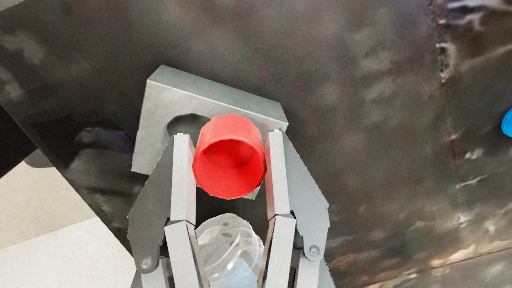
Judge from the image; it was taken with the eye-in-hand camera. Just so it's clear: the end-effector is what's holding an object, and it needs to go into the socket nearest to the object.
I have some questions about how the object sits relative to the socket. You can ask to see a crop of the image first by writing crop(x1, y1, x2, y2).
crop(90, 10, 330, 250)
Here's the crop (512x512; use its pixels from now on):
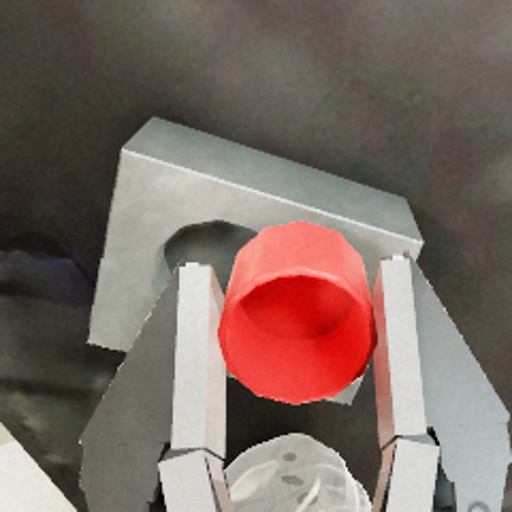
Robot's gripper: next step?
Tilt the object's back end 3° to the far side, pivoting on its leading end. Move the object 20.9 mm left and 7.2 mm to the far side. Then slide it straight in.
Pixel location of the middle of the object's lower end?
(299, 283)
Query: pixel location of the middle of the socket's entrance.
(219, 282)
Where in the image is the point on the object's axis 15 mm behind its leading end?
(299, 310)
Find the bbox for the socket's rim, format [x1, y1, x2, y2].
[150, 219, 287, 339]
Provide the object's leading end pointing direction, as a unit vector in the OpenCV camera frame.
[-0.08, -0.43, 0.90]
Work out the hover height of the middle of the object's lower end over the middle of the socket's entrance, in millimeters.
7.2
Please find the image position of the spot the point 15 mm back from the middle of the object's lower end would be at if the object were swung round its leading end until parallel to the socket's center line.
(298, 313)
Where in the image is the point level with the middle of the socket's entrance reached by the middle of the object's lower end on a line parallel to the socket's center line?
(299, 271)
